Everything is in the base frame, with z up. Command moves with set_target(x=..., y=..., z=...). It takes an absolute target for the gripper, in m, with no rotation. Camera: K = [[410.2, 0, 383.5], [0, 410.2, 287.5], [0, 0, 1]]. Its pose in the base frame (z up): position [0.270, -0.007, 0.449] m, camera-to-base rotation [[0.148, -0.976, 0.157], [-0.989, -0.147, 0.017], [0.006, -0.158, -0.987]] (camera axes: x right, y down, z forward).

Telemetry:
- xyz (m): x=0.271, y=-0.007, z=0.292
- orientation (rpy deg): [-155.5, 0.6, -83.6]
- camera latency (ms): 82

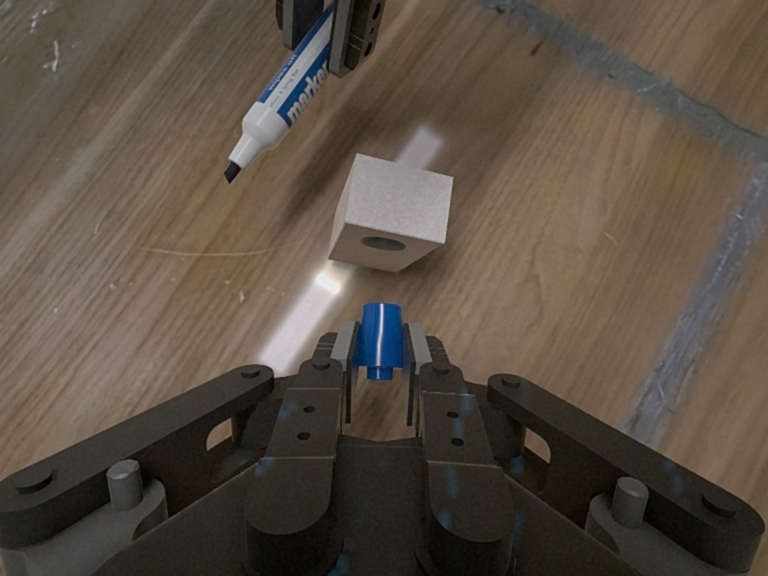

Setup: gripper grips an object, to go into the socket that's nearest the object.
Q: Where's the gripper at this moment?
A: x=0.271, y=-0.007, z=0.292
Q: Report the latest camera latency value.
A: 82 ms
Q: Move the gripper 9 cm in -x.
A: set_target(x=0.181, y=-0.007, z=0.292)
